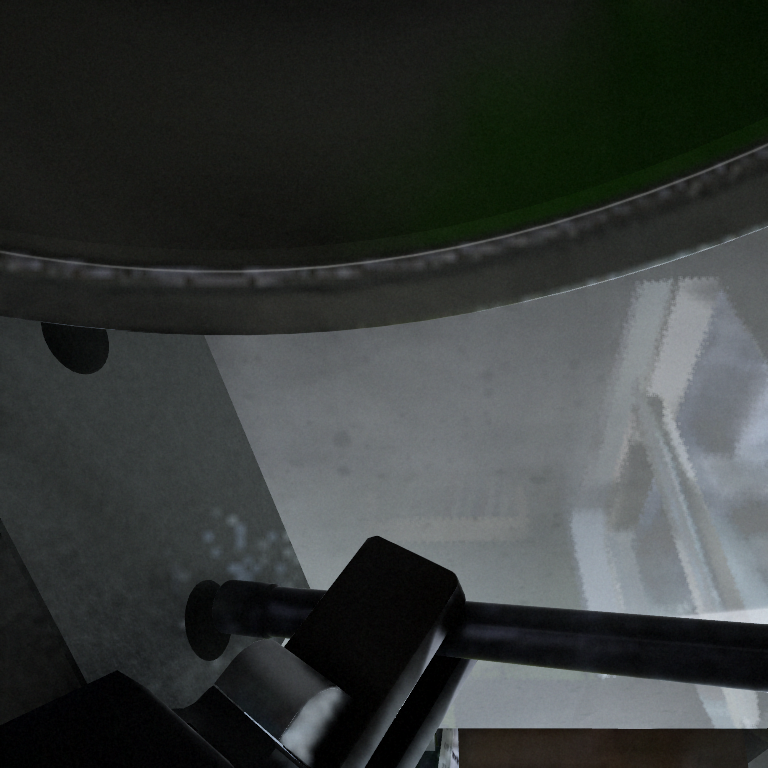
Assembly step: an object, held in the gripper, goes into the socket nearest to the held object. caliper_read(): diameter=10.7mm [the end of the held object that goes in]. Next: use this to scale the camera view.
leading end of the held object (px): (226, 605)
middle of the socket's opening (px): (209, 619)
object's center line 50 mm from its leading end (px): (456, 629)
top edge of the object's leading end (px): (229, 579)
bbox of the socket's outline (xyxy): [184, 579, 232, 661]
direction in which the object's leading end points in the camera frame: [-0.93, 0.04, 0.37]
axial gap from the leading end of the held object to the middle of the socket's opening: 2.9 mm
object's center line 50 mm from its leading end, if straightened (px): (451, 564)
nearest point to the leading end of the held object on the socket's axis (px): (221, 617)
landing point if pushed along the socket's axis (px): (215, 608)

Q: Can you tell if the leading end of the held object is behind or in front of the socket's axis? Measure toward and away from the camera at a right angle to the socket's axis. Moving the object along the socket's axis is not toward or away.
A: behind

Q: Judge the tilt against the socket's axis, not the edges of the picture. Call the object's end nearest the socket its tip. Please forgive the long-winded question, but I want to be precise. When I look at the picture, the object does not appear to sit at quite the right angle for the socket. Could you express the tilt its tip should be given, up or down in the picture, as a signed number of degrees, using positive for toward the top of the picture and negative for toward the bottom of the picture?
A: -13.2°

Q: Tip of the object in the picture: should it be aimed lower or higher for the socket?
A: lower

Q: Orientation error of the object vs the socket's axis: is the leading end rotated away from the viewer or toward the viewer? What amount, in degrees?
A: away, 0.7°

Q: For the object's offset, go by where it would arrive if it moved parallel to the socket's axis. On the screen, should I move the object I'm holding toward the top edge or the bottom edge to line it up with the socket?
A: bottom
